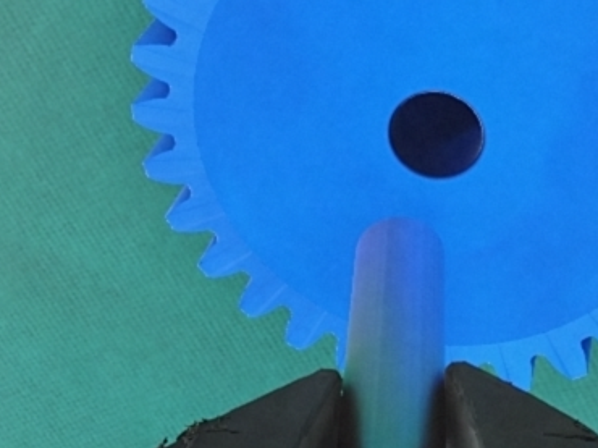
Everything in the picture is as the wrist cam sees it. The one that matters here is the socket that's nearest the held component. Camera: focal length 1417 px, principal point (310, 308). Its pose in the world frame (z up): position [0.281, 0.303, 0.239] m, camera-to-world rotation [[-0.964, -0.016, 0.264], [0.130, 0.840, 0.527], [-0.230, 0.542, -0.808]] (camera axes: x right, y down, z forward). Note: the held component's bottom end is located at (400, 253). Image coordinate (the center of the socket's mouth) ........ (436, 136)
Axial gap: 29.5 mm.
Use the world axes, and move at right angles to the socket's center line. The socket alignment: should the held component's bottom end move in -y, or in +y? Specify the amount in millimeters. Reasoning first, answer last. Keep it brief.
Move right ≈ -0.7 mm, along [-0.93, 0.38, 0.00]
Move away from the camera ≈ -3.1 mm, along [0.38, 0.93, 0.00]
y: -0.7 × 0.38 + -3.1 × 0.93 = -3.1 mm
Answer: -y, 3.1 mm
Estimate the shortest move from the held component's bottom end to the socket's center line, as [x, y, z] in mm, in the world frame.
[-0.5, -3.1, 0.0]
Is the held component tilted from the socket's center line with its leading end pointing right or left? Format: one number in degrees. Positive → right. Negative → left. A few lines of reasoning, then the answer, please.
Leading end at (400, 253)
30 mm back along its center line: (393, 388)
If it were straight, that would be at (355, 383)
The difference has a component of 38.3 px right
At about 8.48 px/mm, that's 38.3 / 8.48 = 4.5 mm
Its tail end leans asin(4.5 / 30) = 9° that way, so its leading end points left
Answer: -9
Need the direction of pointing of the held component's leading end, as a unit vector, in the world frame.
[0.15, -0.03, -0.99]
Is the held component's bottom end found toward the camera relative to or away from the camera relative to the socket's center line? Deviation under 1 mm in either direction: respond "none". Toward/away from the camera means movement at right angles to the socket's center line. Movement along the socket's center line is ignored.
away
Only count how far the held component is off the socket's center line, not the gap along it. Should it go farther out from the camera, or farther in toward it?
Farther in toward the camera, 3.1 mm.
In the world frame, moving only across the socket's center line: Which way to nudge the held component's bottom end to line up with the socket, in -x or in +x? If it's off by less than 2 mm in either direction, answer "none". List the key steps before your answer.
Move right ≈ -0.7 mm, along [-0.93, 0.38, 0.00]
Move away from the camera ≈ -3.1 mm, along [0.38, 0.93, 0.00]
x: -0.7 × -0.93 + -3.1 × 0.38 = -0.5 mm
Answer: none
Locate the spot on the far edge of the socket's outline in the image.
(422, 174)
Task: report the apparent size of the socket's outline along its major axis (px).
92 px
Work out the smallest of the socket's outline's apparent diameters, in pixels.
82 px
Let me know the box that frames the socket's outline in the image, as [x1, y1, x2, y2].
[391, 93, 482, 177]
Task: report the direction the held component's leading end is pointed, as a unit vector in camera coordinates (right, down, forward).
[0.08, -0.56, 0.82]
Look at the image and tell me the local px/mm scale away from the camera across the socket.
5.9
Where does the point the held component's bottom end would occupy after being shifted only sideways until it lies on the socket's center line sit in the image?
(401, 233)
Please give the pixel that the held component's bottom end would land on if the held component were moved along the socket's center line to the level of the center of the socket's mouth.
(434, 154)
